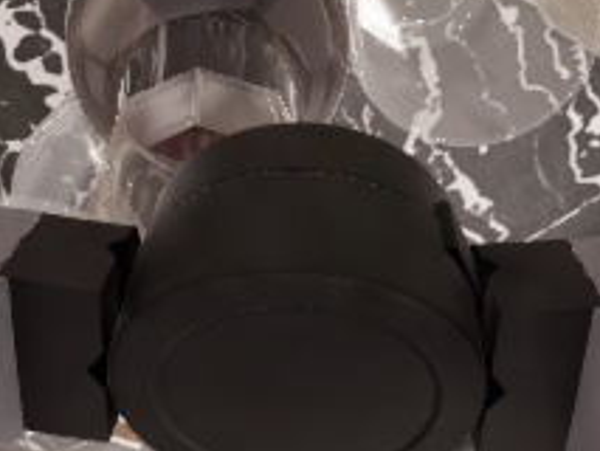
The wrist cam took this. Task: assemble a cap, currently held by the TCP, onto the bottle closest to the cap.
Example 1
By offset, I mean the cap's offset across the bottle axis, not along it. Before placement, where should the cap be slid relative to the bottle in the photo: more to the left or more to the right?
It should be slid more to the left.
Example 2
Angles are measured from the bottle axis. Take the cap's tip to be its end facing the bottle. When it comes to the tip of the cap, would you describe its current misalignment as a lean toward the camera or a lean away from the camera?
Toward
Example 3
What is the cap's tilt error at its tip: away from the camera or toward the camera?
The tip is off by 12° toward the camera.
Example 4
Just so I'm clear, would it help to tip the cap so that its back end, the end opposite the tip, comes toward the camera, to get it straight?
Yes
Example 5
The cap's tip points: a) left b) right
b
